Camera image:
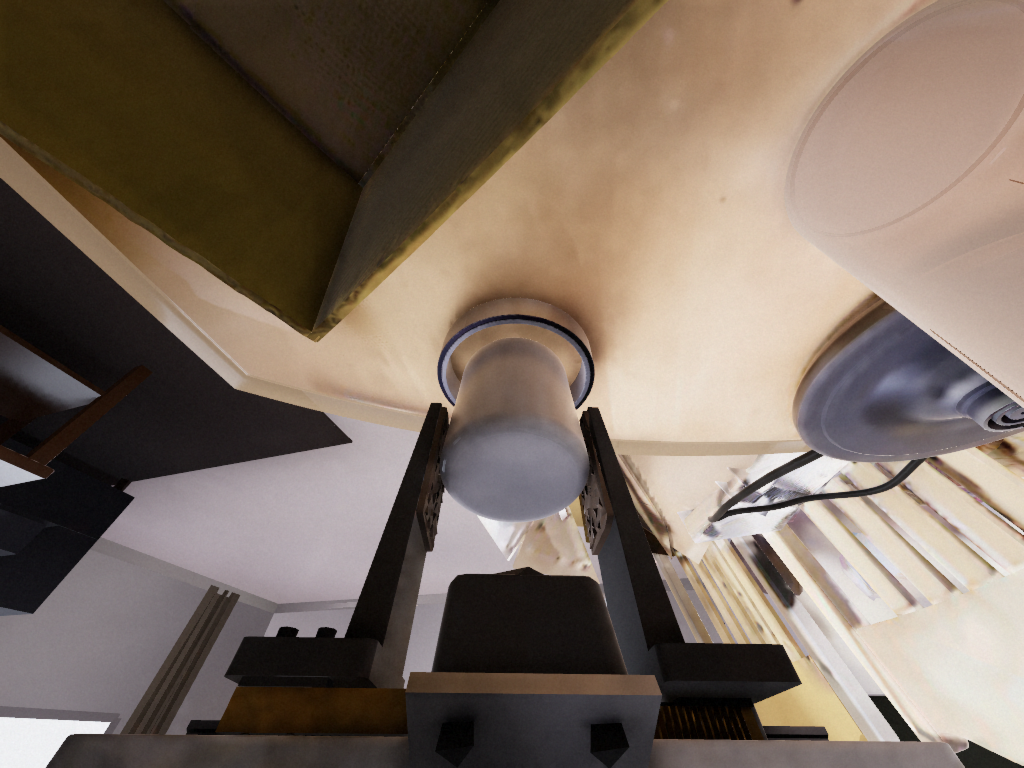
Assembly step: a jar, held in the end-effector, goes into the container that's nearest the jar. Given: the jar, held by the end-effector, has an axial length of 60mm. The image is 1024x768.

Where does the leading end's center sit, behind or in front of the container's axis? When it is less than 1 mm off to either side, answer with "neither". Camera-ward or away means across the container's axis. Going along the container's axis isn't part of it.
in front
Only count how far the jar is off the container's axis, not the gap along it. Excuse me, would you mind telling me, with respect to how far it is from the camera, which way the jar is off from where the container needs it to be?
Too near the camera
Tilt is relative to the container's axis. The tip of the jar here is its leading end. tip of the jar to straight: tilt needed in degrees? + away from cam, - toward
-11°
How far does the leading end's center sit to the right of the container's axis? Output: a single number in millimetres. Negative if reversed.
-0.4
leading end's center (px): (514, 383)
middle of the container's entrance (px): (515, 381)
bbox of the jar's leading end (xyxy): [462, 336, 566, 423]
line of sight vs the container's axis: 44°
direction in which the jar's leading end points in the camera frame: [0.01, -0.55, 0.84]
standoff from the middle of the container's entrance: 7.3 mm
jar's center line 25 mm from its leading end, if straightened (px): (513, 423)
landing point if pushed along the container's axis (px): (514, 373)
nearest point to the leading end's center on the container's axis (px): (515, 392)
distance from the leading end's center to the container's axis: 6.0 mm
